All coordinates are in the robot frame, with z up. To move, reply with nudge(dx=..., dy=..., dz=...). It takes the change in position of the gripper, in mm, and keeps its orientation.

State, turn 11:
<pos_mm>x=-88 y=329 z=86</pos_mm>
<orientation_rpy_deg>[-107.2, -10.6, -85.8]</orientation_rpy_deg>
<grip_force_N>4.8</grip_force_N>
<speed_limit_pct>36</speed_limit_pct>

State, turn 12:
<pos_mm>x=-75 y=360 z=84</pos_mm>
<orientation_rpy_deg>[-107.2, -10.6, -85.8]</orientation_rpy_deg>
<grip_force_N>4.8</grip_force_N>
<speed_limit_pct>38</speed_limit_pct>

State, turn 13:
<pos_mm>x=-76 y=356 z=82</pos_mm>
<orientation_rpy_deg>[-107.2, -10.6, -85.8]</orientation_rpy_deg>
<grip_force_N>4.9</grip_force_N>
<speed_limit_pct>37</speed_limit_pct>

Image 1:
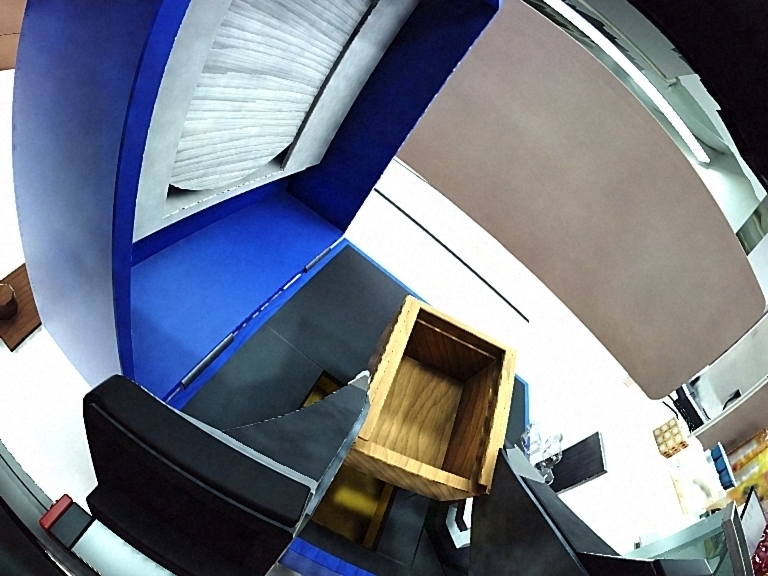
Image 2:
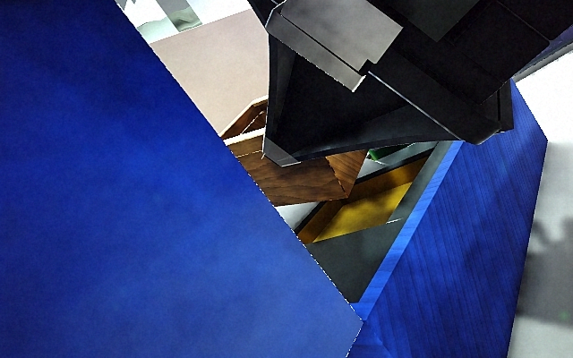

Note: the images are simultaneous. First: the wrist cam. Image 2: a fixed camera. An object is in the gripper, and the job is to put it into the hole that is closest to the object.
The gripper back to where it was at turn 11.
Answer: nudge(dx=-12, dy=-27, dz=4)

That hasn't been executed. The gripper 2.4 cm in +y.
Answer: nudge(dx=0, dy=24, dz=0)
